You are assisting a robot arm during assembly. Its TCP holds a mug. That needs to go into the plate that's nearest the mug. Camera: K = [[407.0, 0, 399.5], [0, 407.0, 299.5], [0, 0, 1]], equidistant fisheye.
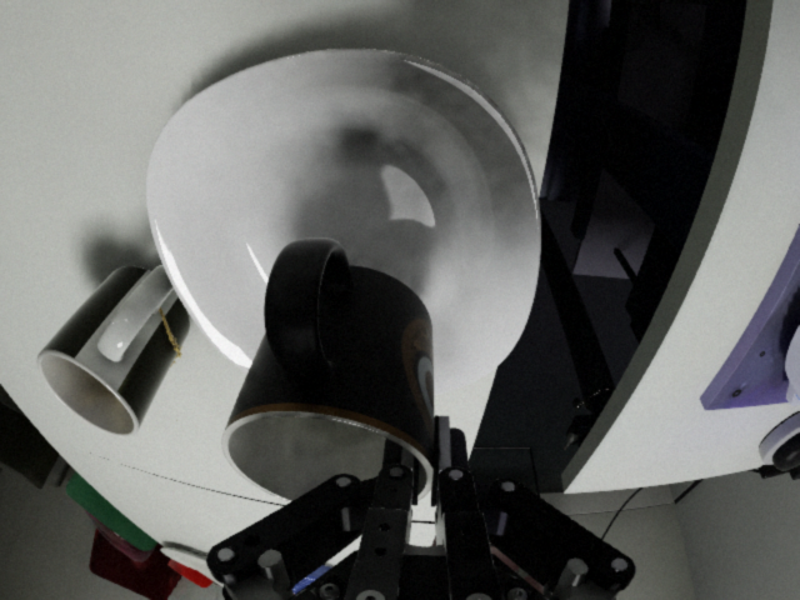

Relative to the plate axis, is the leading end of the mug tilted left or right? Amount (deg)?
left, 1 deg
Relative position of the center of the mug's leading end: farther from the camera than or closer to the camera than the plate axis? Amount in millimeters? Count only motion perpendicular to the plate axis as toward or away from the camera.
farther, 28 mm
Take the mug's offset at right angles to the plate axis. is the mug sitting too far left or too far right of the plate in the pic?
too far right
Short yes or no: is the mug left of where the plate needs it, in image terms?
No
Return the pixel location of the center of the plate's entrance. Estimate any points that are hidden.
(326, 273)
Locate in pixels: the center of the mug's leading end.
(353, 329)
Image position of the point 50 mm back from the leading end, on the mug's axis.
(339, 401)
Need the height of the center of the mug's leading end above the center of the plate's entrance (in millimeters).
4 mm
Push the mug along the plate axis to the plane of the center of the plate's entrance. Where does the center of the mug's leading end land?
(355, 324)
